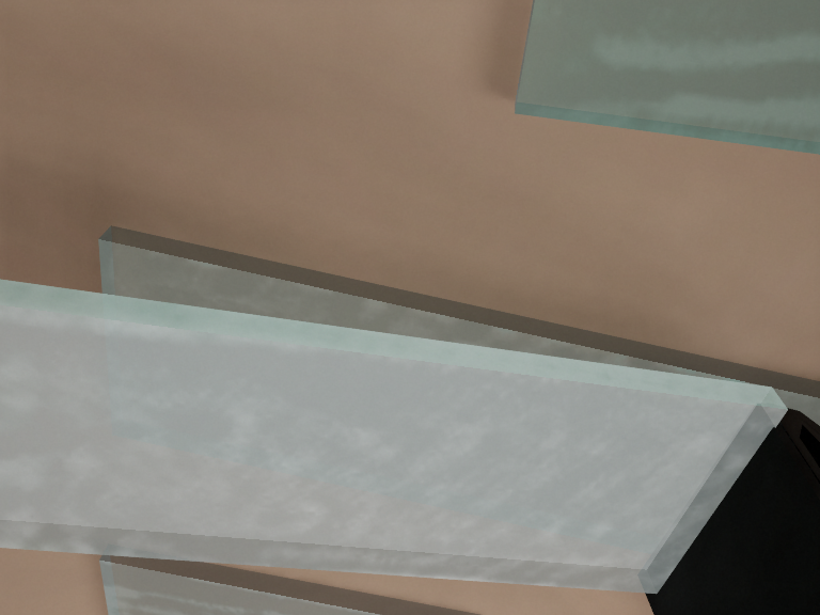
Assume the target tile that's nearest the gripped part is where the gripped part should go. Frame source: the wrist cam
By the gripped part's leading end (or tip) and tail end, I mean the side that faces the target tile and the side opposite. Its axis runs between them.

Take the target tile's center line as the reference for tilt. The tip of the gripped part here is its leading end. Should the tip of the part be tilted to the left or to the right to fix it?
The tip should be tilted to the right.
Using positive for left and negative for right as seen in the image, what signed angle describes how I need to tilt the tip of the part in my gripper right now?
-13°
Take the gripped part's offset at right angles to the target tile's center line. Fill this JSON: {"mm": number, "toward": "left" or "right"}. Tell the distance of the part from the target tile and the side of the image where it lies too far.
{"mm": 16.5, "toward": "left"}
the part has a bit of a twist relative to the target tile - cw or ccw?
cw
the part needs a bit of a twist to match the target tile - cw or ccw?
ccw
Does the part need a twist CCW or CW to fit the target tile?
It needs a 4° twist CCW.
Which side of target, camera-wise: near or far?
Near.
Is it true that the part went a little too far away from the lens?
No
